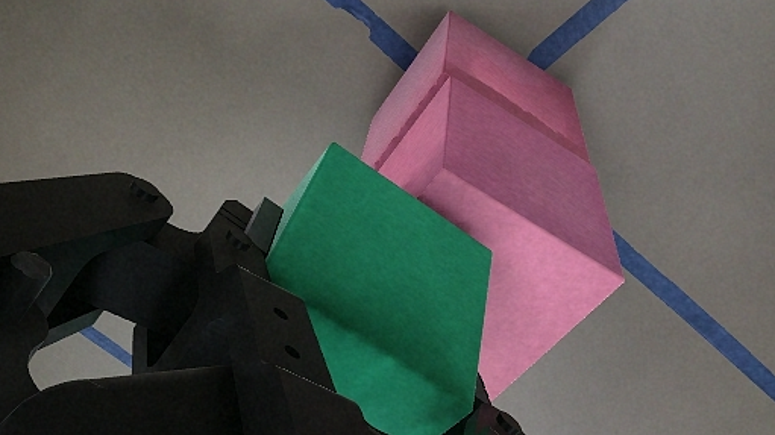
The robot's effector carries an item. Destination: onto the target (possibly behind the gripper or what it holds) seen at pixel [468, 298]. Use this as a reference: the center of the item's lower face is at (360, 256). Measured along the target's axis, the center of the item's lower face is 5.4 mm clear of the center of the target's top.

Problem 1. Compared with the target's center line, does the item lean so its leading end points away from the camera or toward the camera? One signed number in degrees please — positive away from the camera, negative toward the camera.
-1
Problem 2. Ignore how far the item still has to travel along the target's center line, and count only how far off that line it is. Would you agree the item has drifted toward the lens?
Yes
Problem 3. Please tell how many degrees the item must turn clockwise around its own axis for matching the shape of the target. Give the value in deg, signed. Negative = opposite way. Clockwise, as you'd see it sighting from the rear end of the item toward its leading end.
-2
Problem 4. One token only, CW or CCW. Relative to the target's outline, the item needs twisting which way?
CCW
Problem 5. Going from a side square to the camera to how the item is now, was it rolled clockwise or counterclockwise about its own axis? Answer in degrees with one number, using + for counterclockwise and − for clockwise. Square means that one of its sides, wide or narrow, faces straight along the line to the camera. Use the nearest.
-17
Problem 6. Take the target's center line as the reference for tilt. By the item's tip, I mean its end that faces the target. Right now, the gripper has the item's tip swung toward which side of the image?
Right
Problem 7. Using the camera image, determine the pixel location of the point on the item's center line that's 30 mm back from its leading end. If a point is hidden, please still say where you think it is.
(329, 339)
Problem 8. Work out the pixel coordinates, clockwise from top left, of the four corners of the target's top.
(441, 167), (628, 281), (489, 405), (323, 313)
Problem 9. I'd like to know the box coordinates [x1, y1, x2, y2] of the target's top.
[323, 167, 628, 405]
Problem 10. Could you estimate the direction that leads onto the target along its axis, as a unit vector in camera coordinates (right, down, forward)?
[0.14, -0.49, 0.86]
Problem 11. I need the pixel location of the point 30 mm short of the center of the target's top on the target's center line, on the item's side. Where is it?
(466, 382)
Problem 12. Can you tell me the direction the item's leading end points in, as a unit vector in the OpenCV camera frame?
[0.22, -0.50, 0.84]
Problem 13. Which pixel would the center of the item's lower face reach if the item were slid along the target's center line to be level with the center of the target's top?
(363, 243)
